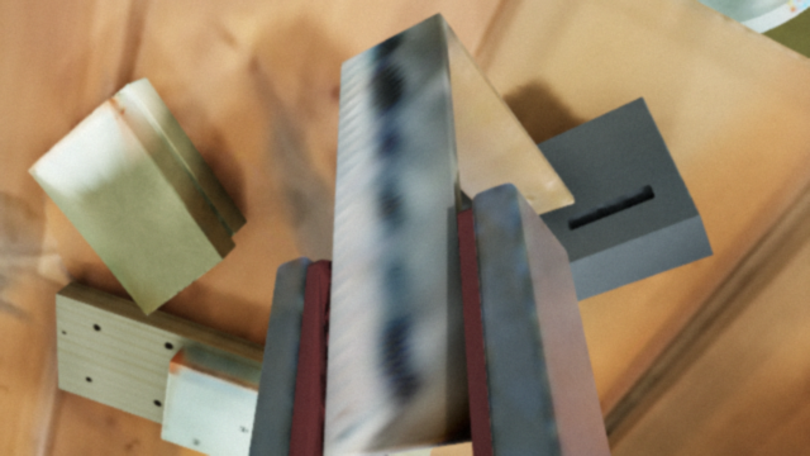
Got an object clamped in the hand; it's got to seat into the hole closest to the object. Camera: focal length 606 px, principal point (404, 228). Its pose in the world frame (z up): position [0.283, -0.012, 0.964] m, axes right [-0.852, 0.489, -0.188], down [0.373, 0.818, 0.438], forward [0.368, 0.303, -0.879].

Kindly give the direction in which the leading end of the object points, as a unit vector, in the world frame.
[-0.02, 0.84, -0.55]
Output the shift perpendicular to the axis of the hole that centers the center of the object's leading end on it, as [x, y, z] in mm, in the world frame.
[-15.4, 1.4, 2.2]
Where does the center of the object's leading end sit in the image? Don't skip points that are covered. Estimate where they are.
(535, 212)
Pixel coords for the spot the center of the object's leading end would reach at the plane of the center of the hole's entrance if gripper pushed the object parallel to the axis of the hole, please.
(544, 223)
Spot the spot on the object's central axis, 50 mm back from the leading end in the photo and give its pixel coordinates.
(430, 82)
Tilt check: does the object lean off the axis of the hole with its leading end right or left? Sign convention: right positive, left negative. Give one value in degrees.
1
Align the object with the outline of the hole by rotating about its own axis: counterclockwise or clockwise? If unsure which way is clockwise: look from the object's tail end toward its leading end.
Counterclockwise
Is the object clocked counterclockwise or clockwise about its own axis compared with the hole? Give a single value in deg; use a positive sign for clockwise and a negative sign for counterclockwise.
6
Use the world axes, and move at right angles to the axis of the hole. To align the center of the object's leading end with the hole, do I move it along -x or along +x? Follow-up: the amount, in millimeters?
-x, 15.4 mm
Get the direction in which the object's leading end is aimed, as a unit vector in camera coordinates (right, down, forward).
[0.53, 0.44, 0.73]
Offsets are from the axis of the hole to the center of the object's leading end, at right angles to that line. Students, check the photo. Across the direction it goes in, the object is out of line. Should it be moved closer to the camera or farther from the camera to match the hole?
Closer
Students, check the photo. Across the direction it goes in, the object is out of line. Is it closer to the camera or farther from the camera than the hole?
Farther
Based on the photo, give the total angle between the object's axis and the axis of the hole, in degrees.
1°
